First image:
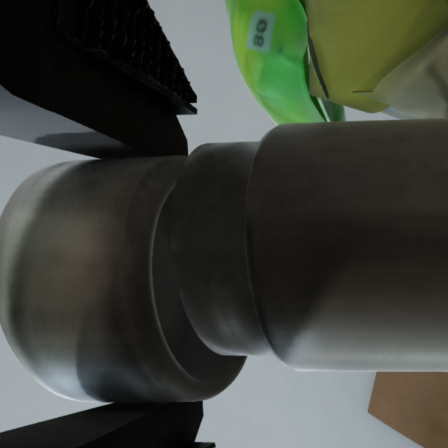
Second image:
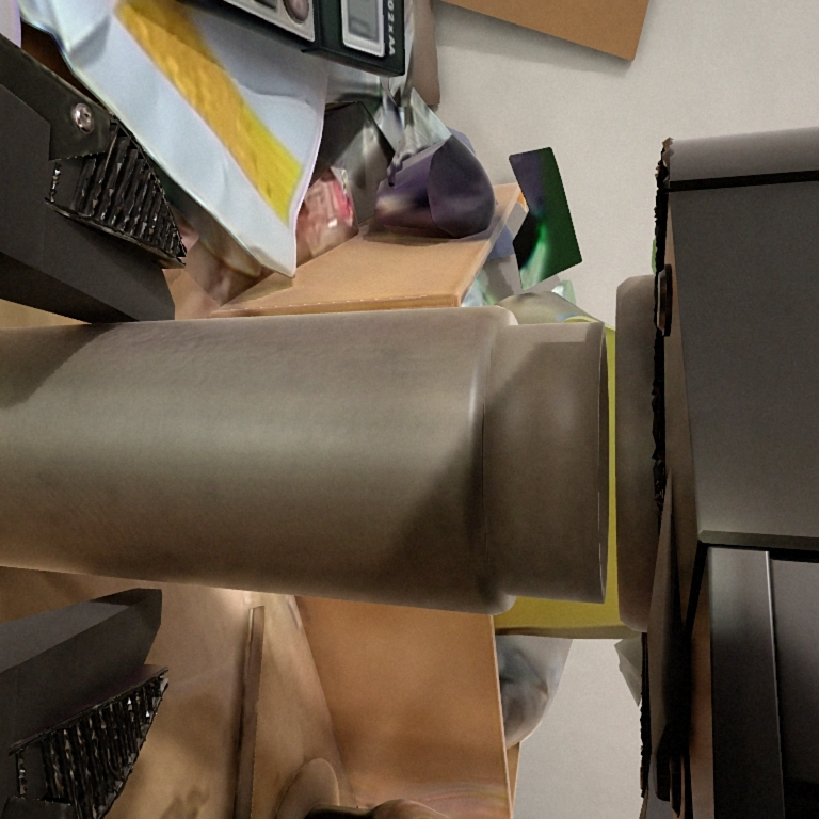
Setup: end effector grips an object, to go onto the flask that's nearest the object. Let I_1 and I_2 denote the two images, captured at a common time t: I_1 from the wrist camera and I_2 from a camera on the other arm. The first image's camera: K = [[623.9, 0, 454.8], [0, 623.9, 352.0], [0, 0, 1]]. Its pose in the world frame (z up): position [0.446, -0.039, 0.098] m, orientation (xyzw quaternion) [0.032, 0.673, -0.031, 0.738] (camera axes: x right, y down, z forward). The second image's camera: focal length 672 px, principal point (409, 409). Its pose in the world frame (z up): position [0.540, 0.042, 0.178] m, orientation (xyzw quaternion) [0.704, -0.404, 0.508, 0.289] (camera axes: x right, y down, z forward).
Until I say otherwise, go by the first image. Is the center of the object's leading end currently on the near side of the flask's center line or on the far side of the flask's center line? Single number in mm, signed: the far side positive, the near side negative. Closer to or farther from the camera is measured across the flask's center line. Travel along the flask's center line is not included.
-3
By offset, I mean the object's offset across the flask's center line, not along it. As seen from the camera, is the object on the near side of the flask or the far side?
near
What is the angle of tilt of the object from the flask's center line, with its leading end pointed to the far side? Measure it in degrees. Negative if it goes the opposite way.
0
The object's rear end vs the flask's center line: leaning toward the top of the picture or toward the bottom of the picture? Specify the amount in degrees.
0°
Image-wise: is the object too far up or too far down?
Too far down
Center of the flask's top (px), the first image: (224, 252)
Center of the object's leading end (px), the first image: (210, 280)
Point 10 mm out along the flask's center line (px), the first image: (187, 252)
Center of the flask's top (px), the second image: (604, 463)
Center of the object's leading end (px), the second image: (619, 450)
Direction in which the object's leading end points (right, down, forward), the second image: [-0.95, 0.01, 0.32]
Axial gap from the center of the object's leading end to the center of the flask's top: 3 mm
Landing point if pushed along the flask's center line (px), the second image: (603, 450)
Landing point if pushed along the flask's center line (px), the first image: (221, 280)
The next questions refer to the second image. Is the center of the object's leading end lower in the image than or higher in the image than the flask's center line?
Higher
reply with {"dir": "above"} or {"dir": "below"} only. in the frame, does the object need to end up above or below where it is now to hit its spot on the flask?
{"dir": "below"}
